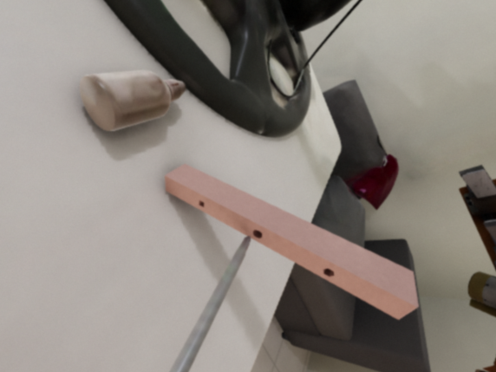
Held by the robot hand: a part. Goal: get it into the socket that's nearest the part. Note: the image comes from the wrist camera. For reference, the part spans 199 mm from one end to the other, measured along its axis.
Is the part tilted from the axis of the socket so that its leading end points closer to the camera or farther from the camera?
Farther

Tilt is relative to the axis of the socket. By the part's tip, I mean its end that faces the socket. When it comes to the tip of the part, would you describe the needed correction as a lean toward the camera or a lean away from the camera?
Toward

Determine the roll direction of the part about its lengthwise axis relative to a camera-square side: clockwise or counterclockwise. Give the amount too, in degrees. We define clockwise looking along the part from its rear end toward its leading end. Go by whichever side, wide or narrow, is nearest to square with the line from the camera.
Hard to tell from this view: somewhere between 22° clockwise and 19° counterclockwise. A closer look or another angle would help.

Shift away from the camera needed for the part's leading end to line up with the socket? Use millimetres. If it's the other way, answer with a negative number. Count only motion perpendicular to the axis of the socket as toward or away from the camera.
-5.0

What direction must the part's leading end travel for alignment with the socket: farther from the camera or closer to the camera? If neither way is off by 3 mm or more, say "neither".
Closer

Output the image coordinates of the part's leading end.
(249, 236)

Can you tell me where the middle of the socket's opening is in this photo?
(257, 234)

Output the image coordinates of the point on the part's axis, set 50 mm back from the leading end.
(215, 302)

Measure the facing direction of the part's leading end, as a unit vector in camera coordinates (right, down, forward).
[0.40, -0.39, 0.83]

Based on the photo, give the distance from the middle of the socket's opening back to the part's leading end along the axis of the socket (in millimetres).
1.3 mm

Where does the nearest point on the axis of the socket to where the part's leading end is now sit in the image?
(256, 235)

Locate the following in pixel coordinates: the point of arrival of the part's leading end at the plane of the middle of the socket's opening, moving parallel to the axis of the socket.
(250, 235)
